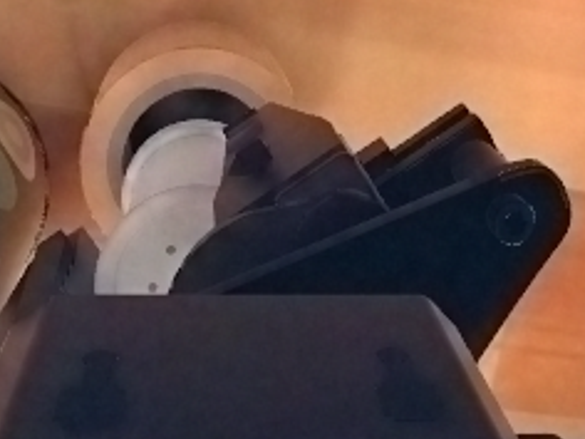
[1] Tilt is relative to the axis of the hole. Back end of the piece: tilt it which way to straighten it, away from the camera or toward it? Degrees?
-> Away from the camera, 2°
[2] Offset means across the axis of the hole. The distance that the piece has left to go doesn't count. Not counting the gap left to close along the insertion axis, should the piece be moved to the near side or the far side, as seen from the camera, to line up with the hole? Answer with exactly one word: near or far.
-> near
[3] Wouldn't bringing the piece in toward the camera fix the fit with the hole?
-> Yes
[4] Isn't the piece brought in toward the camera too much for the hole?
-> No
